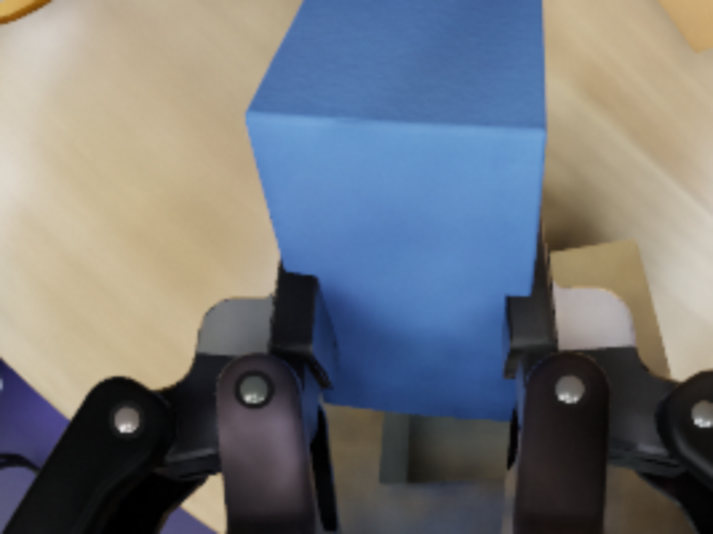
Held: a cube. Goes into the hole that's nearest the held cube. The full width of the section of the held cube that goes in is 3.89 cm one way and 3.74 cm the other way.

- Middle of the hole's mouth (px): [478, 392]
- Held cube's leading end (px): [428, 336]
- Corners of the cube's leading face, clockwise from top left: [358, 260], [520, 271], [513, 423], [322, 406]
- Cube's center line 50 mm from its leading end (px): [417, 166]
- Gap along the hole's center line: 17.5 mm
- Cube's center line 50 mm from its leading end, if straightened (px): [366, 158]
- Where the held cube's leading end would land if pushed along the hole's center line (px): [444, 380]
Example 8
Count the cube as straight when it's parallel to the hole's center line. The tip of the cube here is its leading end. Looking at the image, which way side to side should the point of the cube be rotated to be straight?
Right
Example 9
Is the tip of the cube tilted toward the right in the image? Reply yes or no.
no
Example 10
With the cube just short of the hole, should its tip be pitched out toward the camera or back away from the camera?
Out toward the camera
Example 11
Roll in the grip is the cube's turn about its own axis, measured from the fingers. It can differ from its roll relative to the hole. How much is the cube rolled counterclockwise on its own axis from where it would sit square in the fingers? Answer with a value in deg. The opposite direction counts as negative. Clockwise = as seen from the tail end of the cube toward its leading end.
-7
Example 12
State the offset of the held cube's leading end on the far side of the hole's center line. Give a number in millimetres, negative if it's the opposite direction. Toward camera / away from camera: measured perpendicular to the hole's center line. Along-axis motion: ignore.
+6.1
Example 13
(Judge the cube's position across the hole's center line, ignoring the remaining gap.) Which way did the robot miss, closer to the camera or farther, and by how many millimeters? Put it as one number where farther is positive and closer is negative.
+6.1 mm
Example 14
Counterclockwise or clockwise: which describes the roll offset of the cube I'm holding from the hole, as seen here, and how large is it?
Clockwise, 6°.
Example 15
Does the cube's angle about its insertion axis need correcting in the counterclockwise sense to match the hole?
Yes.
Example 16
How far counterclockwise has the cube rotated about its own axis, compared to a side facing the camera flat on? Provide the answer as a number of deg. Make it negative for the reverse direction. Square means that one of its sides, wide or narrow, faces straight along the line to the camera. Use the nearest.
-10
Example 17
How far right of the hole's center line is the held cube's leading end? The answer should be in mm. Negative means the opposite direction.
-6.2
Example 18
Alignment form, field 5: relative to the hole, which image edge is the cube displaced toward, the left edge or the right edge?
Left edge
